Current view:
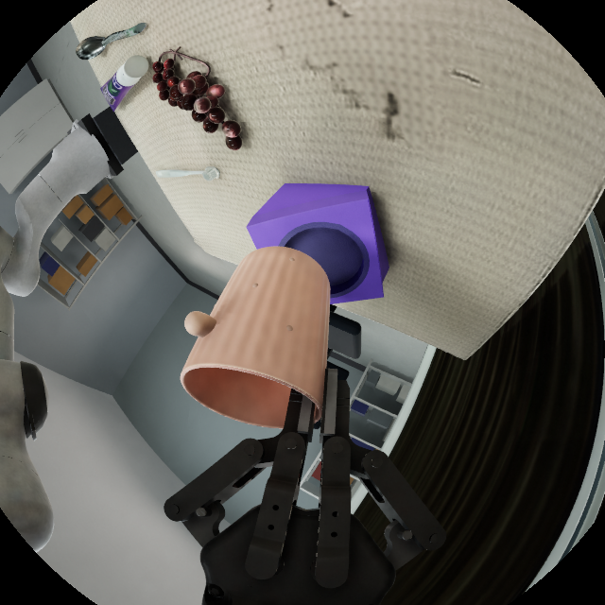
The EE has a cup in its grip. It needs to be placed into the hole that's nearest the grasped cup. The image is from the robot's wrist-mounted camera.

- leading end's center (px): (282, 286)
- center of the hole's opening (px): (321, 264)
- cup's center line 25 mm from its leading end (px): (275, 309)
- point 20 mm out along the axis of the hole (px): (320, 277)
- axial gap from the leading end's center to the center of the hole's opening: 52.4 mm
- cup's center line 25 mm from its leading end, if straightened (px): (275, 309)
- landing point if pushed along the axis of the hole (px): (292, 249)
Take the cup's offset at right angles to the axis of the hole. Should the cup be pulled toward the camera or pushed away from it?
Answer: pushed
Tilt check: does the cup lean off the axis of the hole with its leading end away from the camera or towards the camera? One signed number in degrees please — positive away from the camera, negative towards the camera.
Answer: 1
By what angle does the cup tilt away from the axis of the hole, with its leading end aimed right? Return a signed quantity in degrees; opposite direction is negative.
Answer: 1
